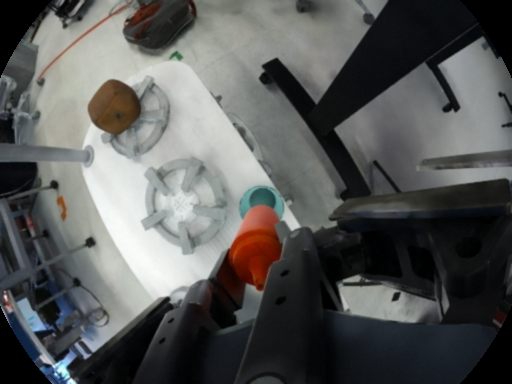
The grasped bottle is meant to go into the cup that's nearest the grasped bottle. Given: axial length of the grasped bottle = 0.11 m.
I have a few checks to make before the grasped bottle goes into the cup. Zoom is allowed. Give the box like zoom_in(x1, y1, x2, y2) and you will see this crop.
zoom_in(180, 160, 330, 310)
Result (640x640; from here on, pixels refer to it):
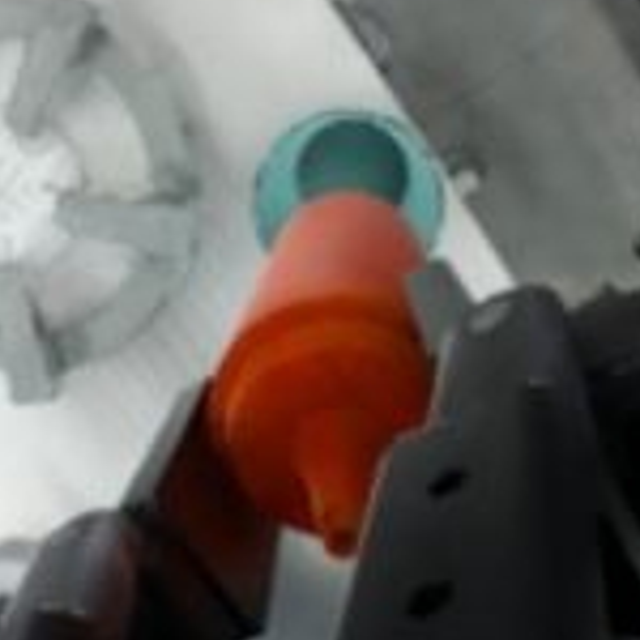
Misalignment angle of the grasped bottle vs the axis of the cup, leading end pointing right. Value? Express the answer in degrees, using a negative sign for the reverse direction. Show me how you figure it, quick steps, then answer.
Leading end at (348,265)
50 mm back along its center line: (345,338)
If it were straight, that would be at (341,331)
The difference has a component of 3.7 px right
At about 5.98 px/mm, that's 3.7 / 5.98 = 0.6 mm
Its rear end leans asin(0.6 / 50) = 1° that way, so its leading end points left
=> -1
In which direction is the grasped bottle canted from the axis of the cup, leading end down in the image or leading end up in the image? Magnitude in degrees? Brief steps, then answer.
Leading end at (348,265)
50 mm back along its center line: (345,338)
If it were straight, that would be at (341,331)
The difference has a component of 6.7 px down in the image
At about 5.65 px/mm, that's 6.7 / 5.65 = 1.2 mm
Its rear end leans asin(1.2 / 50) = 1° that way, so its leading end points up in the image
=> up, 1°
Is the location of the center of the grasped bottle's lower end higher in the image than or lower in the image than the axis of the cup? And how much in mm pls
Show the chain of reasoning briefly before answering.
Leading end at (348,265), cup at (348,206)
Gap along the axis ≈ 15.7 mm
Pushed straight in, it lands at (349,251)
Its miss has a component of 44.2 px down in the image
Scale that way ≈ 4.03 px/mm
Offset = 44.2 / 4.03 = 11.0 mm
=> lower, 11.0 mm
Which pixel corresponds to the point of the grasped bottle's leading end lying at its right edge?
(423,265)
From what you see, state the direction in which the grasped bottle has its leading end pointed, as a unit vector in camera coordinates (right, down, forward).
[0.04, -0.09, 1.00]
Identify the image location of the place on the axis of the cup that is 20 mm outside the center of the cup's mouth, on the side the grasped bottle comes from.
(346,220)
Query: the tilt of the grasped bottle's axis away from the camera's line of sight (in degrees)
14°
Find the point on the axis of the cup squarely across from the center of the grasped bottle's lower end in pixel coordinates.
(346,217)
